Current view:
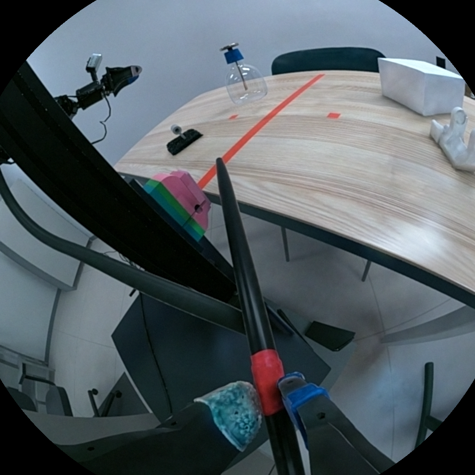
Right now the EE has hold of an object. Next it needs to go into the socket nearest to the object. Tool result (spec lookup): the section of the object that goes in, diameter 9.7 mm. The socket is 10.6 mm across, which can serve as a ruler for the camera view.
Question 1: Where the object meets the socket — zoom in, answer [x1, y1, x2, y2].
[170, 100, 270, 200]
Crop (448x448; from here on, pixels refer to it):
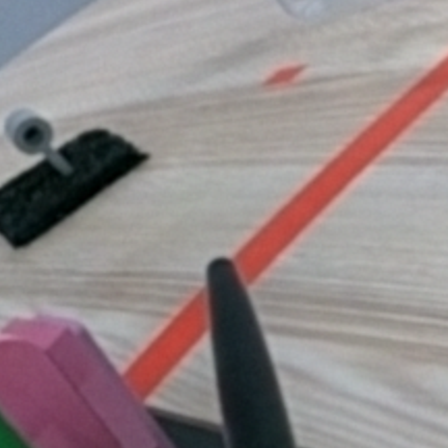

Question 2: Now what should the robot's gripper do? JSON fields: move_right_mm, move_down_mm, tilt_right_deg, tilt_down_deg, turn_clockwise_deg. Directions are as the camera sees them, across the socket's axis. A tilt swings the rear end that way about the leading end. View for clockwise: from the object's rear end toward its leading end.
{"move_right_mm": -4.3, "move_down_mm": 6.3, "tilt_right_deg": 15, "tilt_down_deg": -7, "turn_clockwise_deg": 0}

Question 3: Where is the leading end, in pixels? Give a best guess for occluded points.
(220,266)

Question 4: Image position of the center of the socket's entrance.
(33,136)

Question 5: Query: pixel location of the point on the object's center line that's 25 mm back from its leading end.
(232,320)

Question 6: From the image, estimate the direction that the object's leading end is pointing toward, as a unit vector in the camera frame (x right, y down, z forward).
[-0.17, -0.76, 0.63]

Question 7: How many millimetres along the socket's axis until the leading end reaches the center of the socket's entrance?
Hard to tell from nearly end-on: probably 226 to 270 mm. A side view would help.

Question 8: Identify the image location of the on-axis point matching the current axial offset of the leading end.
(204,295)

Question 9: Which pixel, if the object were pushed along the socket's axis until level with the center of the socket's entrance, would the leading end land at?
(41,122)

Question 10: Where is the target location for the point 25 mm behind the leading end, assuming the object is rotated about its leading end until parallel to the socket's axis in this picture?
(263,303)
